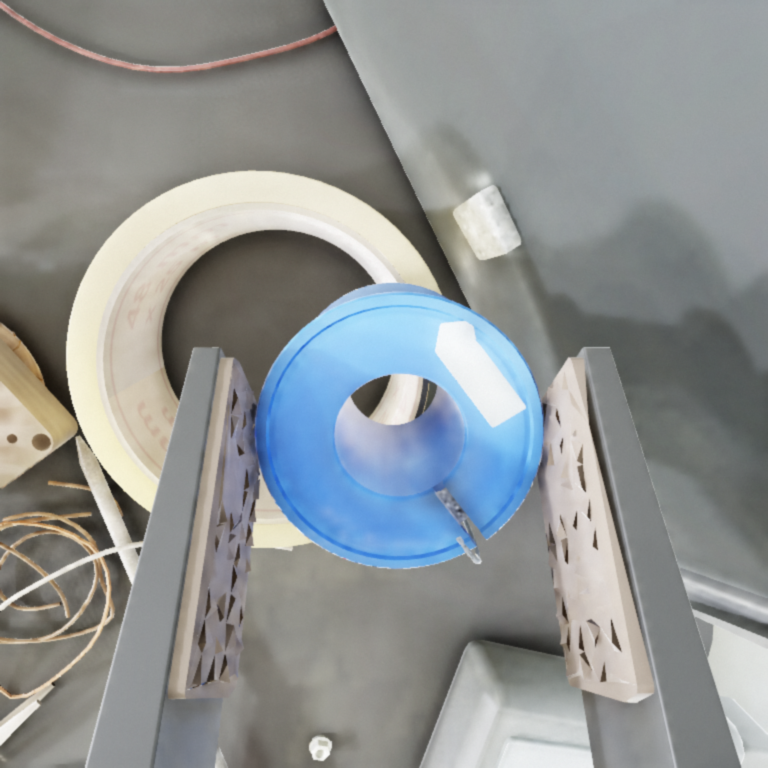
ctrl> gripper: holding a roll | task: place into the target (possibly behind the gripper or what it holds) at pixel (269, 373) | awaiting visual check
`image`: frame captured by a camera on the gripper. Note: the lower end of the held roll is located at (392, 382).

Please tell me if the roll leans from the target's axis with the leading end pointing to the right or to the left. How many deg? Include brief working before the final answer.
Leading end at (392, 382)
30 mm back along its center line: (397, 415)
If it were straight, that would be at (414, 412)
The difference has a component of 16.8 px to the left
At about 5.01 px/mm, that's 16.8 / 5.01 = 3.4 mm
Its rear end leans asin(3.4 / 30) = 7° that way, so its leading end points to the right
Final answer: Right, 7°
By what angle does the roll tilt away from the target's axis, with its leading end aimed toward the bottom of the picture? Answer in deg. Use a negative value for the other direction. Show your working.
Leading end at (392, 382)
30 mm back along its center line: (397, 415)
If it were straight, that would be at (414, 412)
The difference has a component of 3.3 px toward the bottom of the picture
At about 4.91 px/mm, that's 3.3 / 4.91 = 0.7 mm
Its rear end leans asin(0.7 / 30) = 1° that way, so its leading end points toward the top of the picture
Final answer: -1
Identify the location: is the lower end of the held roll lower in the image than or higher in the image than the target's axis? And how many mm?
Lower, 2.1 mm
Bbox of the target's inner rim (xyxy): [103, 210, 421, 517]
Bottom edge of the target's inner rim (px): (276, 518)
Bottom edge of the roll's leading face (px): (392, 474)
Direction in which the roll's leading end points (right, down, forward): [-0.01, -0.22, 0.97]
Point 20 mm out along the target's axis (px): (261, 389)
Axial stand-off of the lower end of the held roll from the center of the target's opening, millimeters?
Can't tell exactly from nearly end-on: probably 0 to 10 mm. A look from the side would settle it.
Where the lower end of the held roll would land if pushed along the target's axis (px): (389, 378)
